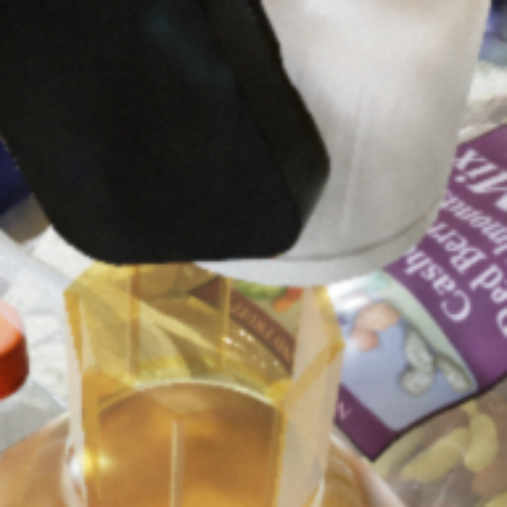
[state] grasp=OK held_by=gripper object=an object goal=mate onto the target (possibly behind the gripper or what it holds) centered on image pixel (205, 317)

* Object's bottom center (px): [276, 152]
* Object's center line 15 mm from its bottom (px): [294, 14]
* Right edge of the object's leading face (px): [450, 175]
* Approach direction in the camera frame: [-0.17, 0.58, 0.80]
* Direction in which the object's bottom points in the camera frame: [-0.20, 0.54, 0.82]
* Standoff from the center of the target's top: 0.0137 m
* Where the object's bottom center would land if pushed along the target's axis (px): [265, 264]

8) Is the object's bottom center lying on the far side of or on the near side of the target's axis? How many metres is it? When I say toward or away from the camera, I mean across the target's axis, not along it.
Far side, 0.0074 m

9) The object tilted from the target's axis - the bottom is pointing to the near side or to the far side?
Far side

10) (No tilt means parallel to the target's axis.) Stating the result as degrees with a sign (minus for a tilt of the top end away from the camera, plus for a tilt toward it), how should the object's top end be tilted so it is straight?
-3°

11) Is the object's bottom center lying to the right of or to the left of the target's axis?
Right

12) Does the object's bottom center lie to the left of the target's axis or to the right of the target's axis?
Right
